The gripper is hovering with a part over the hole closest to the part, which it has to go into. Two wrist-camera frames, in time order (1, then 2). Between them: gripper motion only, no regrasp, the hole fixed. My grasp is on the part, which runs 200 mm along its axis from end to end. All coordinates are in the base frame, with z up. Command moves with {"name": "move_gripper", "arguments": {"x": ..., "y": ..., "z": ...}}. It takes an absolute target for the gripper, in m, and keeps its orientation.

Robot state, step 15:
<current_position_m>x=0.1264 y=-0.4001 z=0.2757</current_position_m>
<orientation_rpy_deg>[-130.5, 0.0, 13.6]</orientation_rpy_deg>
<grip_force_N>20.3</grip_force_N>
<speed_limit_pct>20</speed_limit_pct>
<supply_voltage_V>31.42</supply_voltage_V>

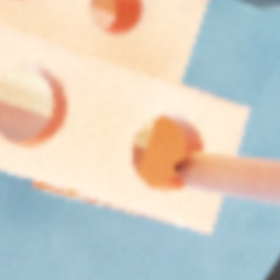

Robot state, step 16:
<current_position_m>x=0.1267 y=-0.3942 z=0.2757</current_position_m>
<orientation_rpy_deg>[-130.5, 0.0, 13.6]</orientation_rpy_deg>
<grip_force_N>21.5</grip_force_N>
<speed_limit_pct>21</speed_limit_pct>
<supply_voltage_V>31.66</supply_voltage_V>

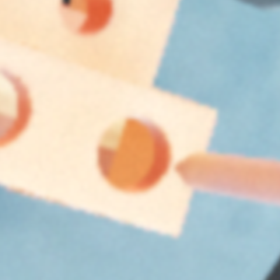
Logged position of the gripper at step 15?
x=0.1264 y=-0.4001 z=0.2757

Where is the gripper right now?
x=0.1267 y=-0.3942 z=0.2757

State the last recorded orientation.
[-130.5, 0.0, 13.6]
